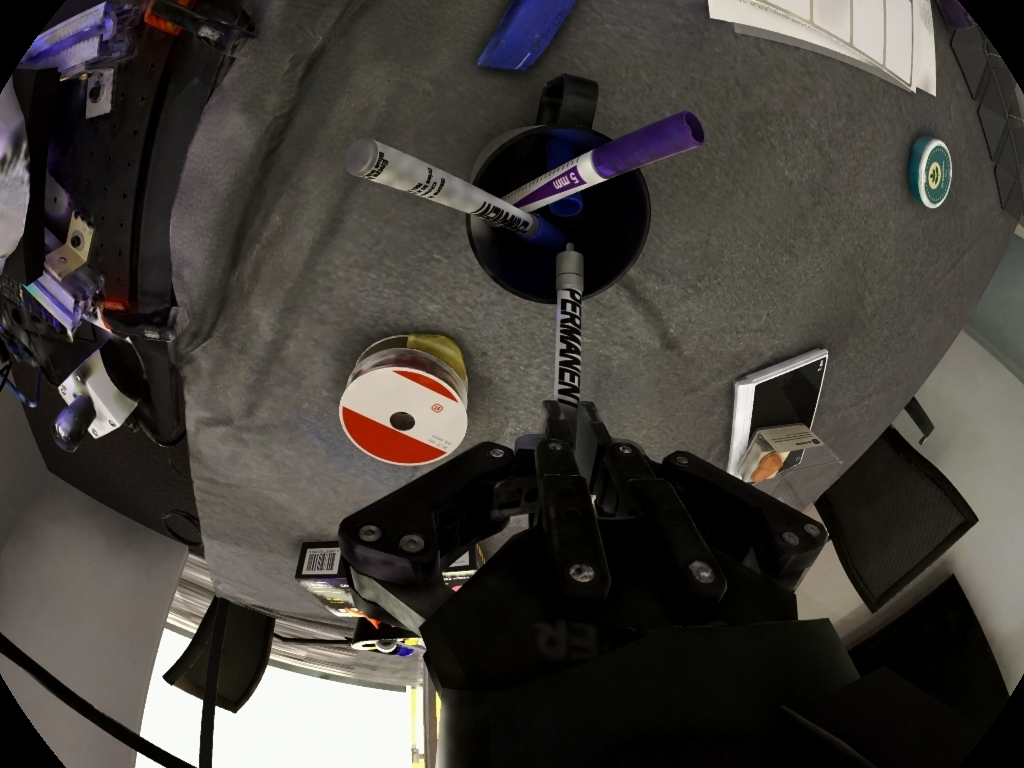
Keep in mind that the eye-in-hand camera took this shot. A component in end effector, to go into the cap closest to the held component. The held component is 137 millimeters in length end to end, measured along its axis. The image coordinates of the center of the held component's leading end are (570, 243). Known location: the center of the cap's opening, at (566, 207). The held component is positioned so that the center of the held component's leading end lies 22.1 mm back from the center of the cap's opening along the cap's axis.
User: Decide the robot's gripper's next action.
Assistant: Tilt the component's rear end 5 degrees to the right, pivoting on its leading end. Then slide it straight in.
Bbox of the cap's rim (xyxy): [552, 199, 580, 215]
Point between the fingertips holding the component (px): (566, 422)
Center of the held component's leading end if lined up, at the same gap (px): (570, 243)
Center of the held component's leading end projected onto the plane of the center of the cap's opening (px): (566, 207)
